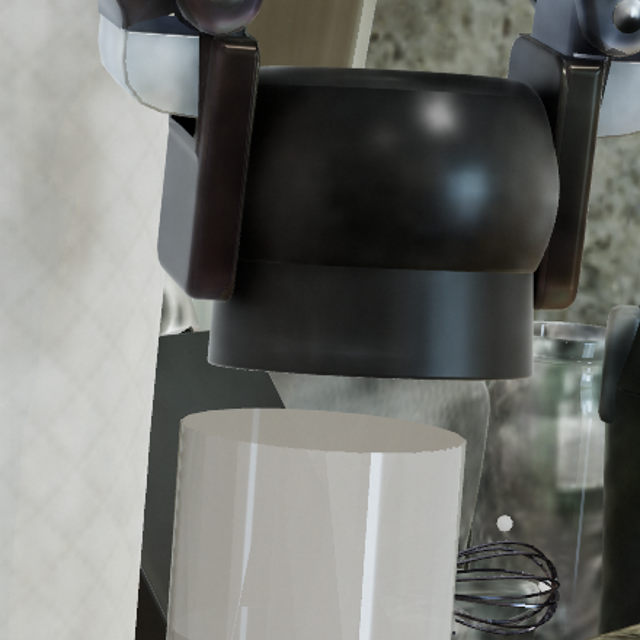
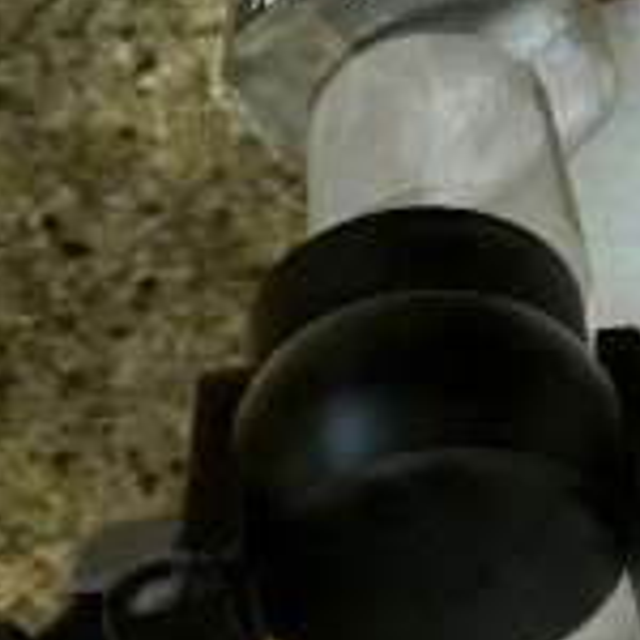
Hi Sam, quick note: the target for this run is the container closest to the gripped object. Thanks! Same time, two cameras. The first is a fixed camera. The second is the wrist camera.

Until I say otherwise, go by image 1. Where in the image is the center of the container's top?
(324, 429)
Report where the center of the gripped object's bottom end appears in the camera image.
(370, 370)
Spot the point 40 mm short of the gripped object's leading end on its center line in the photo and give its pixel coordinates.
(382, 95)
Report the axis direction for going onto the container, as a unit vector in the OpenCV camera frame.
[-0.08, 0.98, 0.16]
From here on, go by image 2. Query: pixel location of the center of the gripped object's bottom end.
(417, 330)
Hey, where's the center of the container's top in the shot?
(453, 295)
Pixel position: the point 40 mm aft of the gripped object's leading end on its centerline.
(441, 569)
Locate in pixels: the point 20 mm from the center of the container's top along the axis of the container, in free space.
(465, 389)
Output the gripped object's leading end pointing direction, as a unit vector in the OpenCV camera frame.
[-0.16, -0.65, 0.75]
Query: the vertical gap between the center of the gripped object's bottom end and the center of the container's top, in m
0.009 m
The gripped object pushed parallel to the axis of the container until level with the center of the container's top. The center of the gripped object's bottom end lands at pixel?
(413, 288)
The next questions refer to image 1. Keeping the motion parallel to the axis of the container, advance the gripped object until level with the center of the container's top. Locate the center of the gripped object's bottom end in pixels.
(366, 433)
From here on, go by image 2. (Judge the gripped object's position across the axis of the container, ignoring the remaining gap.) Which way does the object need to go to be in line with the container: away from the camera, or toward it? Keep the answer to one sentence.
It needs to go away from the camera.
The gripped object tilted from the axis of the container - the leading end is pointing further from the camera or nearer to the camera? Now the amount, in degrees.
Nearer, 5 deg
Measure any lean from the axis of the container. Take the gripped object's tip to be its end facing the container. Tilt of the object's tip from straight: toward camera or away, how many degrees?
Toward, 5°
